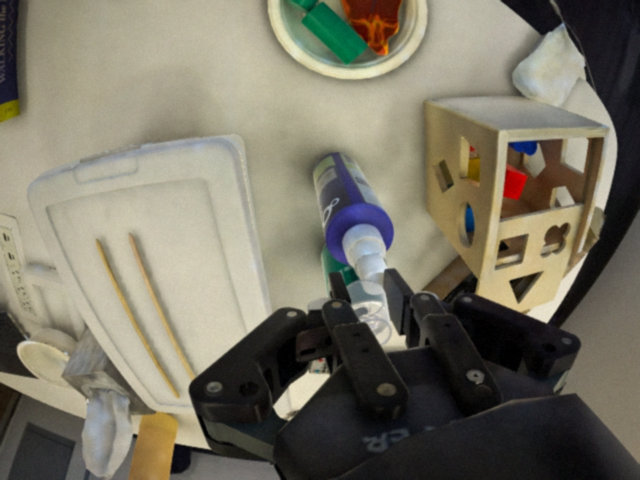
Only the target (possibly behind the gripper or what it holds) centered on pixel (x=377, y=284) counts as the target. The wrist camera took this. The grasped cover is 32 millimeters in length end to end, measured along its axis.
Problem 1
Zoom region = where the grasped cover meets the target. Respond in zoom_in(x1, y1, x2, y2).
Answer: zoom_in(280, 230, 400, 350)
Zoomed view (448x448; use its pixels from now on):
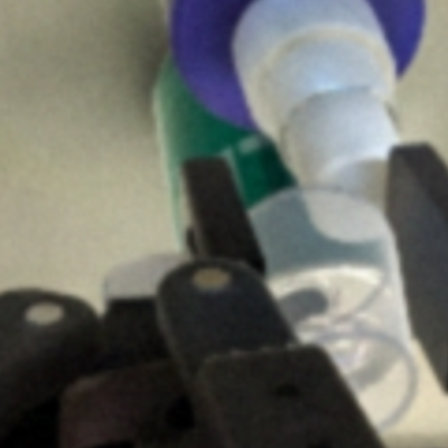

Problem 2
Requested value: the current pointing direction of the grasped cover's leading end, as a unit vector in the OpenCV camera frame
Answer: [-0.03, -0.37, 0.93]

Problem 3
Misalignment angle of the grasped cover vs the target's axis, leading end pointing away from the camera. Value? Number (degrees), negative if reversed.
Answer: 11

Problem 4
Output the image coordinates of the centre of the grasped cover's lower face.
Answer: (309, 259)

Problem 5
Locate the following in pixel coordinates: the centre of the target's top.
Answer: (364, 202)

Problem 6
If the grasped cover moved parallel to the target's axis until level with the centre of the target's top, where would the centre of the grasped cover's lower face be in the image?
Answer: (295, 212)

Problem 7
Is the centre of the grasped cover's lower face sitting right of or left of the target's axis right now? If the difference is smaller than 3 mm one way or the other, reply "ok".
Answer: Left

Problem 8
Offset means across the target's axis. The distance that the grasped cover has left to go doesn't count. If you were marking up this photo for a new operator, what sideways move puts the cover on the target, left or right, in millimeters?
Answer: Right, 10.6 mm

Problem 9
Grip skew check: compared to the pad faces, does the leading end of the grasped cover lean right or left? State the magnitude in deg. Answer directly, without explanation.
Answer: Right, 2°

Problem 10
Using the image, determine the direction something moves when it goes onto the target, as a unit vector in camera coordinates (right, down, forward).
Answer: [-0.09, -0.53, 0.84]
